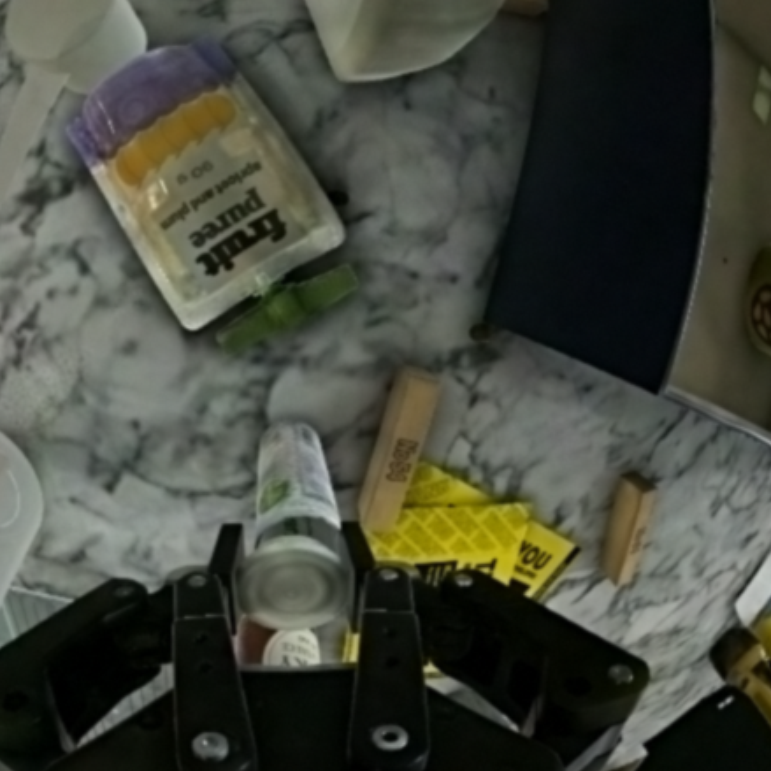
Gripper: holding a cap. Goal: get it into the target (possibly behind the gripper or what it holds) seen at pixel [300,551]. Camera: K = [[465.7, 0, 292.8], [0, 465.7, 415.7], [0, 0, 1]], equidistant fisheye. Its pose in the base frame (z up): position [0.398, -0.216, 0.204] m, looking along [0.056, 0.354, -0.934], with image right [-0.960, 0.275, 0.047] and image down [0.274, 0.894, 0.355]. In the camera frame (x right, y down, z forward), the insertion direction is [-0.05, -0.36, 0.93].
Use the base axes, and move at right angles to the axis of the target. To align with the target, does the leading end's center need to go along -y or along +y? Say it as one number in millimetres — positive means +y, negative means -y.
0.2

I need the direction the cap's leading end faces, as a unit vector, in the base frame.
[-0.02, -0.02, -1.00]

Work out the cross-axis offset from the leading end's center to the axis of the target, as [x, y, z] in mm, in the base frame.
[-3.5, 0.2, 0.0]

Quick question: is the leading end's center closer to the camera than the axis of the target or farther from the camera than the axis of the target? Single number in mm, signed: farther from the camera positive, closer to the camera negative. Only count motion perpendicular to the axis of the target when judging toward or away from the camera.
0.5

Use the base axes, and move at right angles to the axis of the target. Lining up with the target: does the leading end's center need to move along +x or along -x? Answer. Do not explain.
-x

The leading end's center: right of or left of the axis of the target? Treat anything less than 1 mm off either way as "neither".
left

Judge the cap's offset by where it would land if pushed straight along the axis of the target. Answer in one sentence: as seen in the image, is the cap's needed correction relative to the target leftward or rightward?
Its needed correction is rightward.
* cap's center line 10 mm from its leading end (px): [292, 591]
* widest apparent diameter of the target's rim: 85 px
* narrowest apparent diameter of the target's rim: 66 px
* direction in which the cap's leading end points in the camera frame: [-0.03, -0.38, 0.93]
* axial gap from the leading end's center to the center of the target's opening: 8.5 mm
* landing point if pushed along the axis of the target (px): [290, 553]
